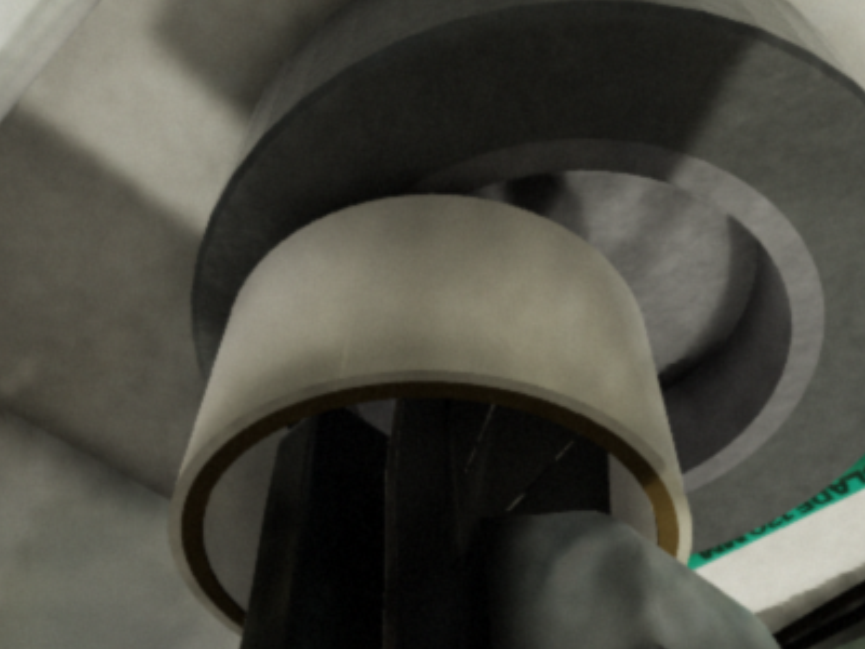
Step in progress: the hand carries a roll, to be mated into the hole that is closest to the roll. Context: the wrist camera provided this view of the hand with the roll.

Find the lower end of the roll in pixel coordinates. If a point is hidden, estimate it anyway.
(437, 369)
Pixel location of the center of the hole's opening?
(565, 361)
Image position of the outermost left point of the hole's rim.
(344, 372)
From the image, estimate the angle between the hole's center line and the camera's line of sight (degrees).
43°
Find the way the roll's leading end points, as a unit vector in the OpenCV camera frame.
[0.00, -0.60, 0.80]
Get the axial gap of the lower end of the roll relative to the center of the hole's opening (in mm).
2.1 mm
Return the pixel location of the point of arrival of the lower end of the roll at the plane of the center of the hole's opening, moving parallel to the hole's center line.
(437, 356)
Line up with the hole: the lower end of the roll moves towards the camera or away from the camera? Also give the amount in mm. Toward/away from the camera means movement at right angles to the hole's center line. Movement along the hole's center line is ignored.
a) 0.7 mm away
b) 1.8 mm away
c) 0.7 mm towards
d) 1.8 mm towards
b
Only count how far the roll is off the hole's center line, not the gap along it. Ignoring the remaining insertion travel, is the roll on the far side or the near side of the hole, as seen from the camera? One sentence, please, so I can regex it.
It is on the near side.
